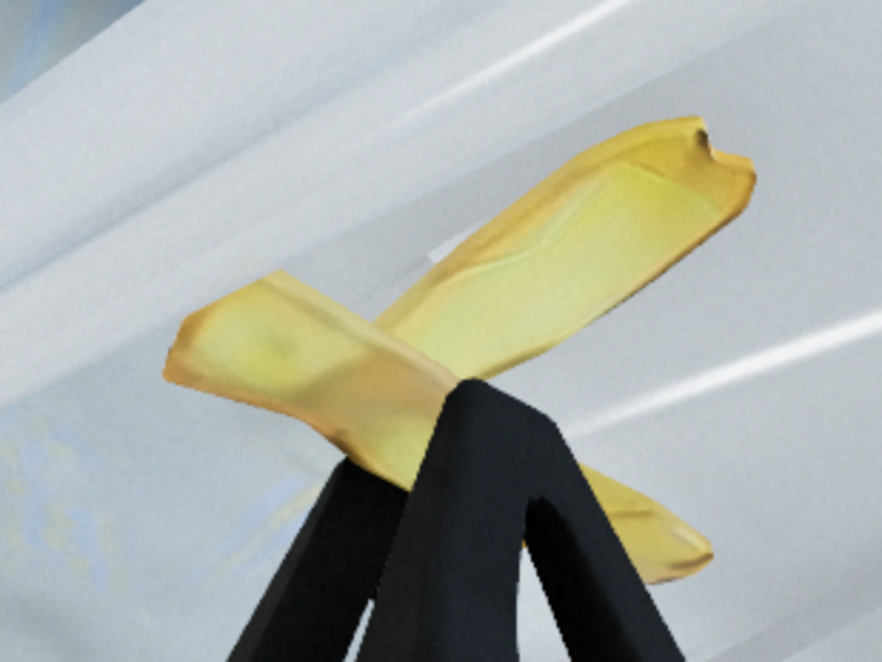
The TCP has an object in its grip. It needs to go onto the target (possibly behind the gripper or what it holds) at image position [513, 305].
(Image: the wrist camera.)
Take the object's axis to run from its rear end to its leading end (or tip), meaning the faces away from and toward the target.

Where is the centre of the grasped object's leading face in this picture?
[467, 454]
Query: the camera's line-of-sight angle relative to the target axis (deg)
48
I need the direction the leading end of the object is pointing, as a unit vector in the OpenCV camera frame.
[0.03, -0.70, 0.71]
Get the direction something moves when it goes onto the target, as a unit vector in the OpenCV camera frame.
[0.05, -0.70, 0.71]
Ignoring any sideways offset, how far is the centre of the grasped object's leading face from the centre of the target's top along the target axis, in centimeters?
2.72 cm
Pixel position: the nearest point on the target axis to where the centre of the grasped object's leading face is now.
[515, 469]
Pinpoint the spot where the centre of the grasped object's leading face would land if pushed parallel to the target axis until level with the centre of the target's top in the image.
[471, 291]
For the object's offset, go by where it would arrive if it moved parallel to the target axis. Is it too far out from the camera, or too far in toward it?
Too far in toward the camera, 2.9 mm.
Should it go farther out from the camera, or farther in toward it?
Farther out from the camera, 2.9 mm.
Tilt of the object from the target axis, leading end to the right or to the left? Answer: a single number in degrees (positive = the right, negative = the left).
-1
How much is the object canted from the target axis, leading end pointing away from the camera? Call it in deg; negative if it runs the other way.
0
